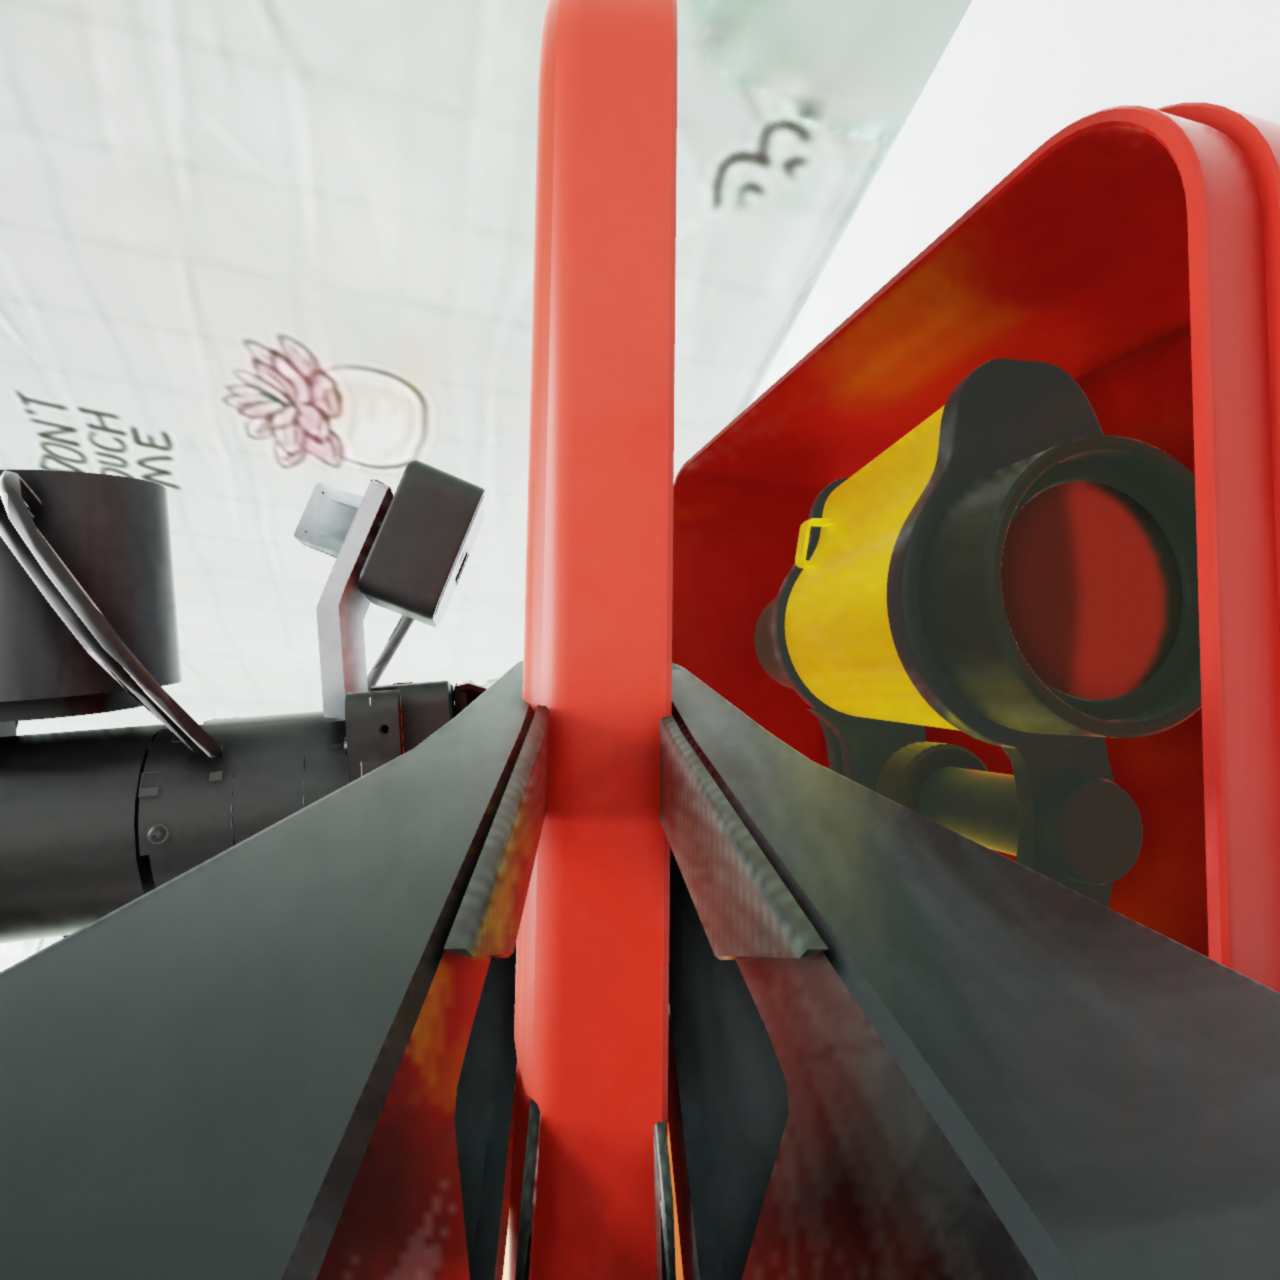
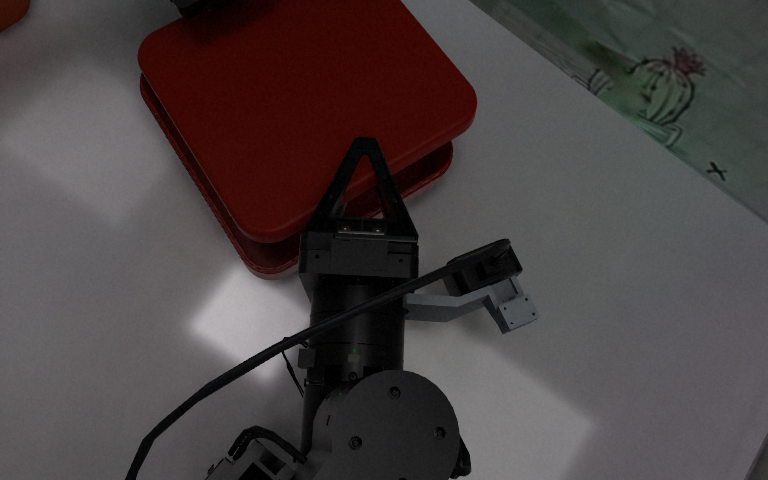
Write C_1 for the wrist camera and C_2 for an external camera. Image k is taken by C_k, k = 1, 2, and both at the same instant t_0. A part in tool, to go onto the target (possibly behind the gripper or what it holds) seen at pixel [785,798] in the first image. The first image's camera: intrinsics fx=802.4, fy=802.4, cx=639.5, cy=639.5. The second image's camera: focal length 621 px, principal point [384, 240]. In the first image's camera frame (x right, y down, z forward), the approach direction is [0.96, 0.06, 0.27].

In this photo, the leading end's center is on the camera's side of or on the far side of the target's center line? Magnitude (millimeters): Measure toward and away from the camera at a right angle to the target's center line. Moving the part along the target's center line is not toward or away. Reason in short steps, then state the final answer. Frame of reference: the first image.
The first image: leading end at [642, 748], target at [785, 798]
The second image: leading end at [306, 85], target at [301, 115]
Let g be the gap along the axis, d the offset away from the first image's camera, and s the offset downward in the first image
s ≈ -9.3 mm
In the first image it looks 27.9 mm out along the axis: 0.9 g + 0.44 d + 0.01 s = 27.9
In the second image it looks 2.2 mm across the axis (right is positive): -0.63 d - 0.78 s = 2.2
Solving: g = 27.2 mm, d = 8.0 mm
Answer: 8.0 mm to the far side
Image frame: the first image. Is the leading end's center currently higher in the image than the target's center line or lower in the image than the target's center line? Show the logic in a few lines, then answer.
Leading end at [642, 748], target at [785, 798]
Gap along the axis ≈ 27.2 mm
Pushed straight on, it lands at [767, 751]
Its miss has a component of 46.3 px up in the image
Scale that way ≈ 4.99 px/mm
Offset = 46.3 / 4.99 = 9.3 mm
Answer: Higher
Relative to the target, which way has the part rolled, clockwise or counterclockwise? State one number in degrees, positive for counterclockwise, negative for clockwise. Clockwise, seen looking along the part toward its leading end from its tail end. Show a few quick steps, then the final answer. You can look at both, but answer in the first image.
Across its leading end, its midline runs from [636, 1231] to [647, 310]
Matched to the target, that would run from [636, 1233] to [647, 311]
So it's rolled about 0°
Answer: 0
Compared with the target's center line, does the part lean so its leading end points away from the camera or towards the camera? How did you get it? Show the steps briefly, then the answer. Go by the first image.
If it were straight, the part would be seen about 74° from end-on
It's seen about 88° from end-on
Its tail end leans 88 - 74 = 14° away from the camera, so its leading end points towards the camera
Answer: Towards
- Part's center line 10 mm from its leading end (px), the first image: [592, 748]
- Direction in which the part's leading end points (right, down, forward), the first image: [1.00, 0.01, 0.02]
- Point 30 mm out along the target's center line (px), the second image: [302, 100]
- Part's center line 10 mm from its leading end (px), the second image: [304, 77]
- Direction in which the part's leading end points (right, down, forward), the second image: [0.01, 0.35, 0.94]
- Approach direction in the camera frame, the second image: [-0.15, 0.15, 0.98]
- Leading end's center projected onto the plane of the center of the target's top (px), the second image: [305, 100]
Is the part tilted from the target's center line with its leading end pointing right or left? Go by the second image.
Right
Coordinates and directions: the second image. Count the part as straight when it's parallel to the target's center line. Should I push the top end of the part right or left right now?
Right
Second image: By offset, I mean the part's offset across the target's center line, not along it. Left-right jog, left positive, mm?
2.1 mm
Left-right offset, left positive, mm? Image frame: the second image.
-2.1 mm
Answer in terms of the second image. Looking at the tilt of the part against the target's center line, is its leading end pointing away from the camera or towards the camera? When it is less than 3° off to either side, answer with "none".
Towards
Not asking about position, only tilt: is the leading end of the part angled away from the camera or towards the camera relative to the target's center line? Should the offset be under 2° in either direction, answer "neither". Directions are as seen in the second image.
Towards
